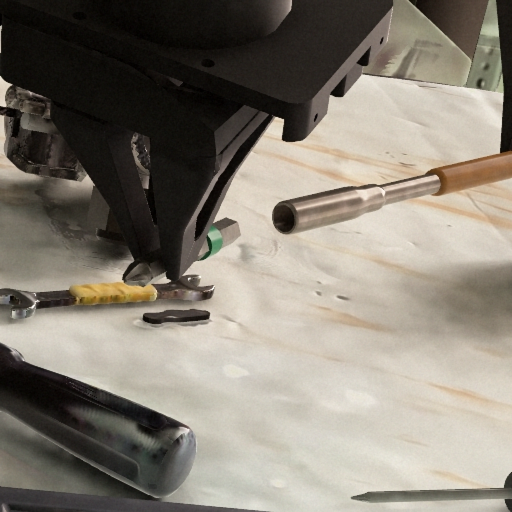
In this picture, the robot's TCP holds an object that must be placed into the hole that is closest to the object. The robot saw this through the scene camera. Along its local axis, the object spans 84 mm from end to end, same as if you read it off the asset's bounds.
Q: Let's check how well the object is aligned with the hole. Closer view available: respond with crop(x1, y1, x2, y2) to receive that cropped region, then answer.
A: crop(100, 90, 320, 310)
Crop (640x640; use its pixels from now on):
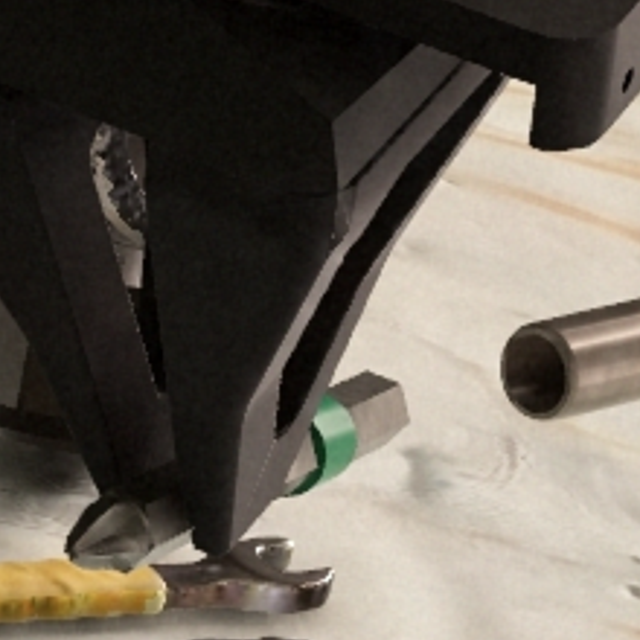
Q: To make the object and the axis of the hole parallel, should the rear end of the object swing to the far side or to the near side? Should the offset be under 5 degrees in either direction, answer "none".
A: far side
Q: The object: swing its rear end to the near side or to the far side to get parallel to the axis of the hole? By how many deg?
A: far side, 19 degrees
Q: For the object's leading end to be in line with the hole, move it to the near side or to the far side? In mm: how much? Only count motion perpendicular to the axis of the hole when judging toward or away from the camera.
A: far side, 3.0 mm
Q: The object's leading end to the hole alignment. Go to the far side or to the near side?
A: far side
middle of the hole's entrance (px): [535, 373]
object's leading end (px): [377, 407]
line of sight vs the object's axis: 25 degrees
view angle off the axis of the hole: 42 degrees
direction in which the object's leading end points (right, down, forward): [0.37, -0.19, 0.91]
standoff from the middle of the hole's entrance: 31.5 mm
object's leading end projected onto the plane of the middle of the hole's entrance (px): [552, 365]
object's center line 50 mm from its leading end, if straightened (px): [75, 479]
